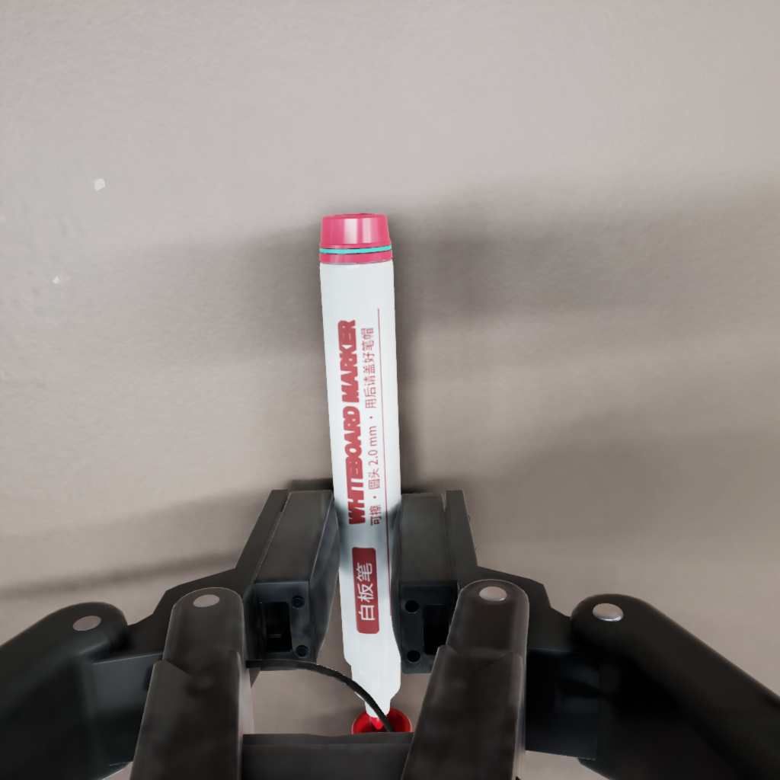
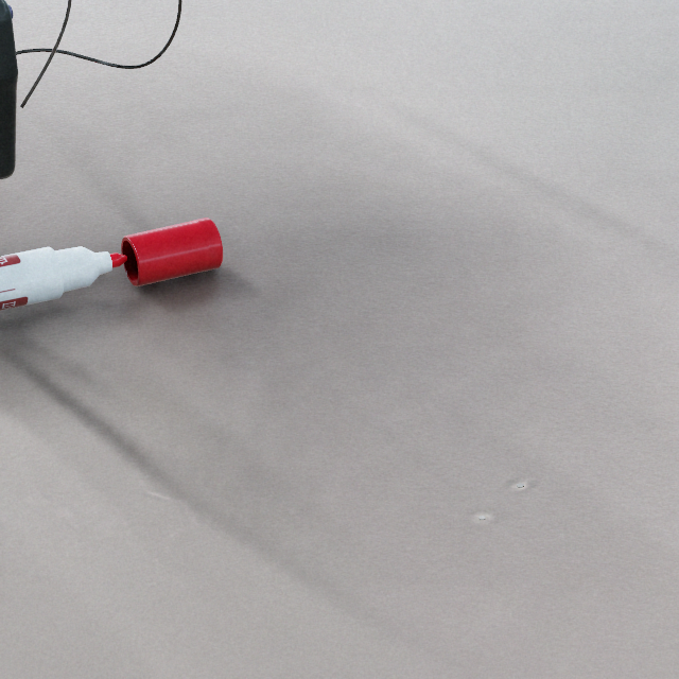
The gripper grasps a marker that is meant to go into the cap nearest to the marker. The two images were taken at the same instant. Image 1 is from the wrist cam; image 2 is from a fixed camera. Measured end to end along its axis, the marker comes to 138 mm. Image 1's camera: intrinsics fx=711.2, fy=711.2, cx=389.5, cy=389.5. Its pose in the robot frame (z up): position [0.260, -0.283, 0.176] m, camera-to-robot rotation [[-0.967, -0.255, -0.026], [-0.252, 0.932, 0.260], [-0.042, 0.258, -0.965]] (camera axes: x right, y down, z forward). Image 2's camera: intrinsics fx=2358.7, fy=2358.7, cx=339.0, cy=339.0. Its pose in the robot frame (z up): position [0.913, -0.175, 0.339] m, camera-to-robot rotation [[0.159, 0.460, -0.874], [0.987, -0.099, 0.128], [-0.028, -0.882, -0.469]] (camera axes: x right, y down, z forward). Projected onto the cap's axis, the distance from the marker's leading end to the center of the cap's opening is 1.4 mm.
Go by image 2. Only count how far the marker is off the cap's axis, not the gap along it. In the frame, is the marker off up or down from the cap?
up

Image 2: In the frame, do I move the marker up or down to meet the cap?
down

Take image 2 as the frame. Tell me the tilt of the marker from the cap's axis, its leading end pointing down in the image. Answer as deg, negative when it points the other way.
1

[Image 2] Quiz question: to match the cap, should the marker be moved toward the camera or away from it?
Away from it

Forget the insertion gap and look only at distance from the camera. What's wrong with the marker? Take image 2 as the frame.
Too close to the camera.

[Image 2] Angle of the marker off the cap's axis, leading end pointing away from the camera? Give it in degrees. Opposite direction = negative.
1

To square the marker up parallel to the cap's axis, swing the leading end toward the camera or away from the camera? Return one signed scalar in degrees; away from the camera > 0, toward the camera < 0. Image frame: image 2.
-1
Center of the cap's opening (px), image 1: [381, 726]
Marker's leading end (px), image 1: [378, 727]
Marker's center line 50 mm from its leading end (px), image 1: [371, 566]
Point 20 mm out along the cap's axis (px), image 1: [379, 664]
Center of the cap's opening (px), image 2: [130, 261]
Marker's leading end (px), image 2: [126, 257]
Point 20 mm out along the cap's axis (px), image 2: [71, 275]
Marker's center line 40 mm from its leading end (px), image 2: [6, 282]
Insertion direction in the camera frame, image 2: [0.90, -0.23, 0.37]
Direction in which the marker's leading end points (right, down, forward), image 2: [0.90, -0.20, 0.38]
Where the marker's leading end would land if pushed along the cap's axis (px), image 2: [130, 257]
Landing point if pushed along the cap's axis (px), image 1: [378, 731]
